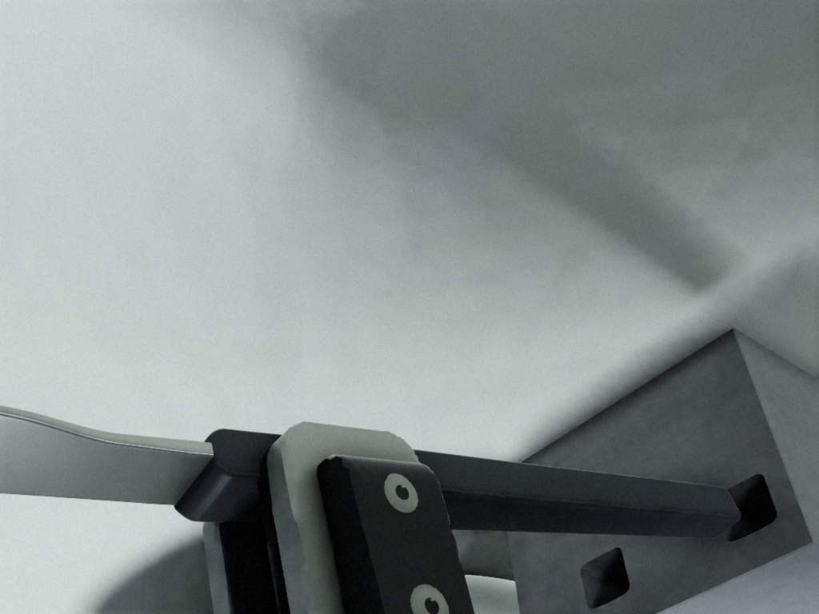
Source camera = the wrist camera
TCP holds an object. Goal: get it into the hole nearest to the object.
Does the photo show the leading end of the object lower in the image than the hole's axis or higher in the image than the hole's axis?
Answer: lower
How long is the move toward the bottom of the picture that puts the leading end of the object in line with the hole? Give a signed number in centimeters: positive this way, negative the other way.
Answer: -0.3
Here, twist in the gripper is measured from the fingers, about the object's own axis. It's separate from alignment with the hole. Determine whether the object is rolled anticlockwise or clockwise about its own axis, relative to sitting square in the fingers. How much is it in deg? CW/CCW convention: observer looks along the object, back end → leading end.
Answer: anticlockwise, 6°
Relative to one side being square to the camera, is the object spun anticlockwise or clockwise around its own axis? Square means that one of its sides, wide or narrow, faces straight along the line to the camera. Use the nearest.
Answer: anticlockwise
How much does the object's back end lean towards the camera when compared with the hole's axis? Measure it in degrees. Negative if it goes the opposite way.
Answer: 6
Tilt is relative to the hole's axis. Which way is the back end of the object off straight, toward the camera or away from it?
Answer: Toward the camera, by 6°.
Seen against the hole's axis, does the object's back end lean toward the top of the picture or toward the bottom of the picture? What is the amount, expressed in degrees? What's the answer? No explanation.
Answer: down, 11°
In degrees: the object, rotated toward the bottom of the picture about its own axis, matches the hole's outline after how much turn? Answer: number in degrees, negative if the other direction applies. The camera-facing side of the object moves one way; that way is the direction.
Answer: 7
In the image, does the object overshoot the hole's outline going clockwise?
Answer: No.
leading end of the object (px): [719, 513]
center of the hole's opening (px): [744, 508]
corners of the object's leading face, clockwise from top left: [694, 508], [725, 484], [745, 518], [713, 541]
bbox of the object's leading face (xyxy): [694, 484, 745, 541]
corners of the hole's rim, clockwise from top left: [711, 497], [762, 471], [779, 520], [726, 545]
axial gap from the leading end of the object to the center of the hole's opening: 0.6 cm
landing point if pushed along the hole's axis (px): [738, 521]
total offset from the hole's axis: 0.3 cm
